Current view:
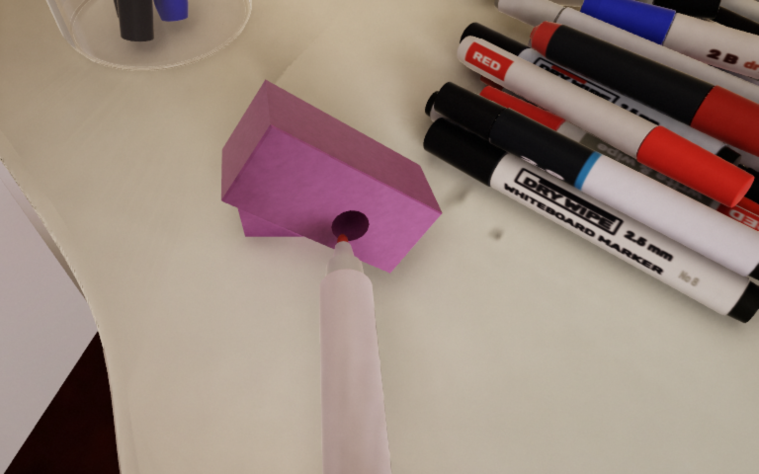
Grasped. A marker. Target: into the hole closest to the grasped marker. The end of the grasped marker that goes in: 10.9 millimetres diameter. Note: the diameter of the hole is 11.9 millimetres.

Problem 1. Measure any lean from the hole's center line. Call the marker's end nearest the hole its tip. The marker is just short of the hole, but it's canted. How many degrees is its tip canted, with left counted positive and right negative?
-6.2°
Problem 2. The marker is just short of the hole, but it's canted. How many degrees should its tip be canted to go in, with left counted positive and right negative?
+6.2°
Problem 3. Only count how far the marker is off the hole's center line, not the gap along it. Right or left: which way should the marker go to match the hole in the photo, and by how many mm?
Right, 3.1 mm
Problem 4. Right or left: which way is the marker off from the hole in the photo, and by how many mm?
Left, 3.1 mm
